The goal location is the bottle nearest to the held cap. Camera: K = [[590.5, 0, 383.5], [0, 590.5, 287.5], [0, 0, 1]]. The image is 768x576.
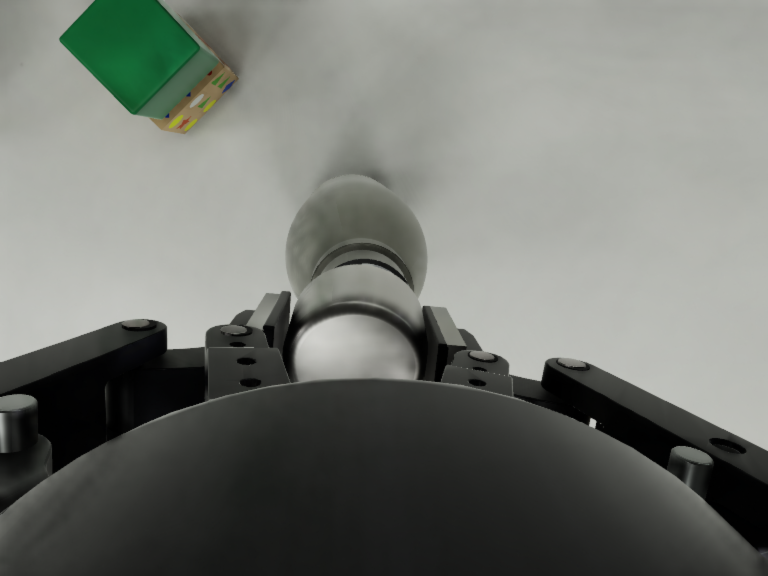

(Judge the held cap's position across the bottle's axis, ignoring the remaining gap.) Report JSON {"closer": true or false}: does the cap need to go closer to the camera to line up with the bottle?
{"closer": true}
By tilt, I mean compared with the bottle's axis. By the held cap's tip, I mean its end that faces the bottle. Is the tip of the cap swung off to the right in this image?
Yes.
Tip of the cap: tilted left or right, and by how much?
Right by 4°
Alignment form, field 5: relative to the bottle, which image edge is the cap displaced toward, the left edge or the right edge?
Left edge
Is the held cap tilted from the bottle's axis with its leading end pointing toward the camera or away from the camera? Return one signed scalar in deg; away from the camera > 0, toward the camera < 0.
-10
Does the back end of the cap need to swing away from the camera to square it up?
No
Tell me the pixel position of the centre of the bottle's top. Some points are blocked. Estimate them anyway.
(363, 308)
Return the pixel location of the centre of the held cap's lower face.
(358, 323)
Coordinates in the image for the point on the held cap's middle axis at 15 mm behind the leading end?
(357, 347)
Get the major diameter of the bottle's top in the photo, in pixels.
102
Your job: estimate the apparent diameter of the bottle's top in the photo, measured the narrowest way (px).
97
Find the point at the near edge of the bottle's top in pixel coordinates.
(358, 258)
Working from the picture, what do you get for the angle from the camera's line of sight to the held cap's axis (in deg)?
27
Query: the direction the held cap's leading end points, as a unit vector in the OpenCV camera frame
[-0.02, -0.39, 0.92]
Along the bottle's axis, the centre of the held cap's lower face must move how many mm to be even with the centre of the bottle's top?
Hard to tell when looking along the axis: about 0 to 14 mm. A look from the side would settle it.
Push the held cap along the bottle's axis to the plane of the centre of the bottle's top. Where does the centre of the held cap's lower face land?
(357, 315)
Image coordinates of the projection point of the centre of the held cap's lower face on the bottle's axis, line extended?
(364, 316)
